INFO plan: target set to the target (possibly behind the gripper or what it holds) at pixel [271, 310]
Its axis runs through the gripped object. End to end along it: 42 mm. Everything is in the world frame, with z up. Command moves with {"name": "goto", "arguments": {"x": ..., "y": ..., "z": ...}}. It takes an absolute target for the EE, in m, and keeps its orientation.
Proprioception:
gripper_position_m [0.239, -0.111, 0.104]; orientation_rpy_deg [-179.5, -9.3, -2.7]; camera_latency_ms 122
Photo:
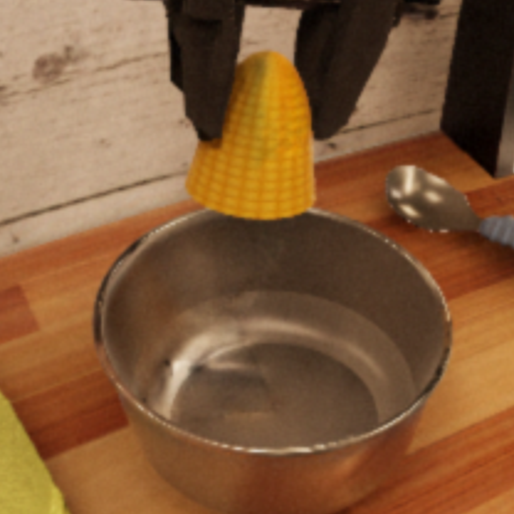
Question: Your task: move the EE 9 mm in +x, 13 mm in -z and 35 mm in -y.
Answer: {"name": "goto", "arguments": {"x": 0.248, "y": -0.146, "z": 0.091}}
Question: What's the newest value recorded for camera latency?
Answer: 122 ms
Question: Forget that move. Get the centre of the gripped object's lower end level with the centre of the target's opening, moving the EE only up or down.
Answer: {"name": "goto", "arguments": {"x": 0.239, "y": -0.111, "z": 0.067}}
